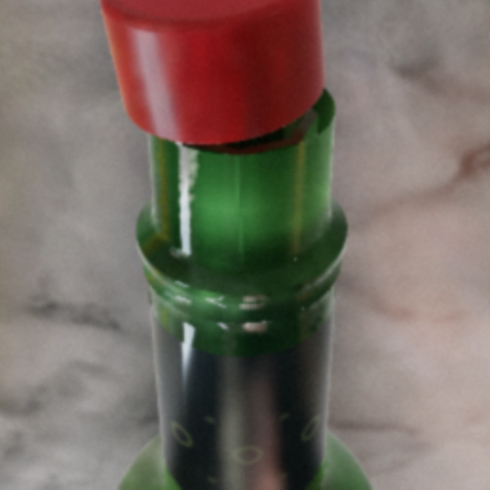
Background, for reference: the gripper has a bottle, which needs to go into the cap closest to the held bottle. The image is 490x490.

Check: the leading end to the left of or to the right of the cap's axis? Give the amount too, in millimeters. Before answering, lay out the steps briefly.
Leading end at (240, 104), cap at (224, 84)
Gap along the axis ≈ 3.2 mm
Pushed straight in, it lands at (237, 81)
Its miss has a component of 13.6 px right
Scale that way ≈ 8.66 px/mm
Offset = 13.6 / 8.66 = 1.6 mm
Answer: Right, 1.6 mm
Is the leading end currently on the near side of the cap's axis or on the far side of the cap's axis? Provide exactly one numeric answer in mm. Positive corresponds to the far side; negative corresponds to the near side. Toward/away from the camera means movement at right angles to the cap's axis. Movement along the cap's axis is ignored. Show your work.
Leading end at (240, 104), cap at (224, 84)
Gap along the axis ≈ 3.2 mm
Pushed straight in, it lands at (237, 81)
Its miss has a component of 1.0 px to the far side
Scale that way ≈ 4.46 px/mm
Offset = 1.0 / 4.46 = 0.2 mm
Answer: +0.2
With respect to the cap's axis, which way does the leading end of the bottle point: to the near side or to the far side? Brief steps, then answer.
Leading end at (240, 104)
50 mm back along its center line: (243, 399)
If it were straight, that would be at (278, 375)
The difference has a component of 20.3 px to the near side
At about 5.61 px/mm, that's 20.3 / 5.61 = 3.6 mm
Its back end leans asin(3.6 / 50) = 4° that way, so its leading end points to the far side
Answer: Far side
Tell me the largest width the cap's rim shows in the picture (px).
195 px
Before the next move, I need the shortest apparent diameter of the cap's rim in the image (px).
101 px
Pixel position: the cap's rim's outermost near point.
(231, 141)
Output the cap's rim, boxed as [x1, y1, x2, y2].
[127, 37, 322, 143]
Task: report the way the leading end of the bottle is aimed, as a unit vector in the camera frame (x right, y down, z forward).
[0.00, -0.88, -0.48]
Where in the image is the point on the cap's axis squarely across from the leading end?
(227, 107)
